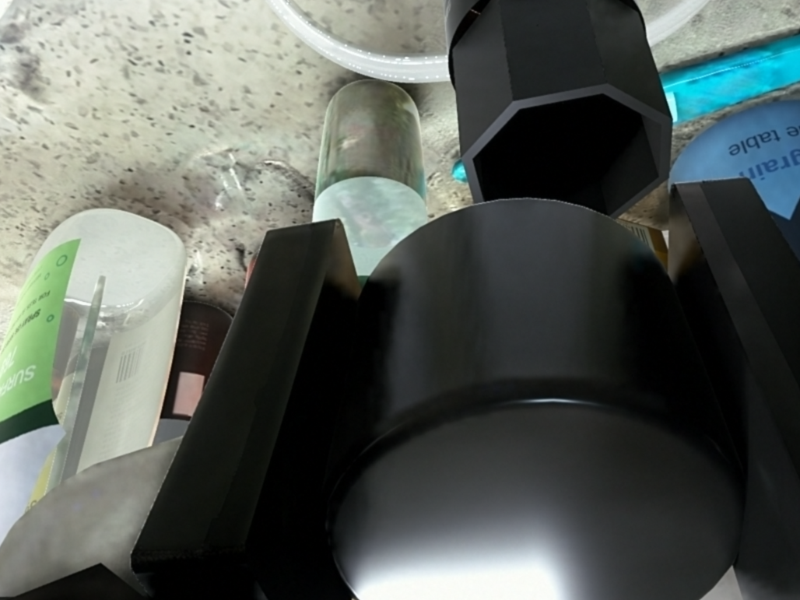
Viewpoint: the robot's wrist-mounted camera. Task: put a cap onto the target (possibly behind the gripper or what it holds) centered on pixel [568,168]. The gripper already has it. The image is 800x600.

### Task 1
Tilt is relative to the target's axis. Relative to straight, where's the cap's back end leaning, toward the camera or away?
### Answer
It's leaning toward the camera.
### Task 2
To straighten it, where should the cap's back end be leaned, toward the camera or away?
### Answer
It should be leaned away from the camera.
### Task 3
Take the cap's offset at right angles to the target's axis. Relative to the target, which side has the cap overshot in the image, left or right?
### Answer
Left
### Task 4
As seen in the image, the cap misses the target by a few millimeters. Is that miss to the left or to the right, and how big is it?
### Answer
To the left, 9 mm
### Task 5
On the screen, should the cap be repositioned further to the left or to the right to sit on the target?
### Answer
It should be repositioned further to the right.
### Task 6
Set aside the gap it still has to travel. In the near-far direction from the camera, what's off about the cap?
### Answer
It's too near the camera.
